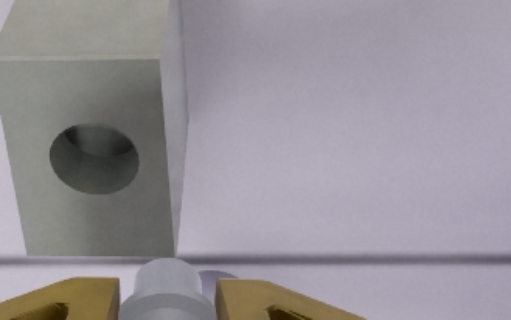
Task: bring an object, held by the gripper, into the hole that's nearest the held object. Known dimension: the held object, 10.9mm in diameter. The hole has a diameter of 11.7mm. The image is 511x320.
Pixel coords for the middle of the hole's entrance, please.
(94, 160)
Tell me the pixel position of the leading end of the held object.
(167, 284)
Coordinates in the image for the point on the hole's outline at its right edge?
(139, 167)
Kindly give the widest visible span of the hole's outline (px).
91 px
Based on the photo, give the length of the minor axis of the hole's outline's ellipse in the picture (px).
70 px
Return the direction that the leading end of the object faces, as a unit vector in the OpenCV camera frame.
[0.01, -0.44, 0.90]
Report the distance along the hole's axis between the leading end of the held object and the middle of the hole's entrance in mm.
20.1 mm
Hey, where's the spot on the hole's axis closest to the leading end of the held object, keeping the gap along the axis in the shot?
(67, 276)
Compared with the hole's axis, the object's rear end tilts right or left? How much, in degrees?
Right, 3 degrees
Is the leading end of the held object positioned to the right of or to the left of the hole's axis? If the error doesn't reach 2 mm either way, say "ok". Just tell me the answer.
Right
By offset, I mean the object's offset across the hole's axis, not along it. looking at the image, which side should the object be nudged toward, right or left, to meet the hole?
left
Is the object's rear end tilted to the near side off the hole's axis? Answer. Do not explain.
Yes
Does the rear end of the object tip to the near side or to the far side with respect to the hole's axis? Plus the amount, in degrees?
Near side, 4 degrees
